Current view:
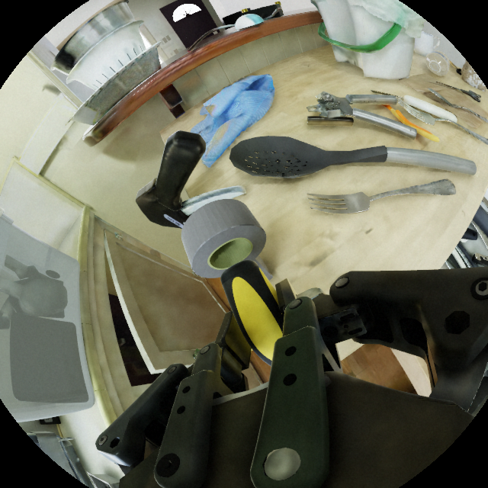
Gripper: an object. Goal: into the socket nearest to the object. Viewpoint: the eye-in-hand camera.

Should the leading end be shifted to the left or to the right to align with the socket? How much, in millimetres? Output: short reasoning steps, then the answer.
Leading end at (235, 265), socket at (230, 254)
Gap along the axis ≈ 12.3 mm
Pushed straight in, it lands at (227, 249)
Its miss has a component of 1.0 px to the left
Scale that way ≈ 1.57 px/mm
Offset = 1.0 / 1.57 = 0.6 mm
Answer: Right, 0.6 mm
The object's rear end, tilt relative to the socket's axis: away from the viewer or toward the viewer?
Away
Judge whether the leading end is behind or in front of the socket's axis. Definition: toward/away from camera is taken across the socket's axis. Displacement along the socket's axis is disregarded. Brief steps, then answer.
Leading end at (235, 265), socket at (230, 254)
Gap along the axis ≈ 12.3 mm
Pushed straight in, it lands at (227, 249)
Its miss has a component of 6.4 px toward the viewer
Scale that way ≈ 0.82 px/mm
Offset = 6.4 / 0.82 = 7.8 mm
Answer: In front
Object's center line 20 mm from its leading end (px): (251, 295)
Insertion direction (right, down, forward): [-0.44, -0.73, 0.52]
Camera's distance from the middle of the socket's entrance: 13.0 cm
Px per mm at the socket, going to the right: 1.5
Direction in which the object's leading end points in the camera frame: [-0.46, -0.84, 0.28]
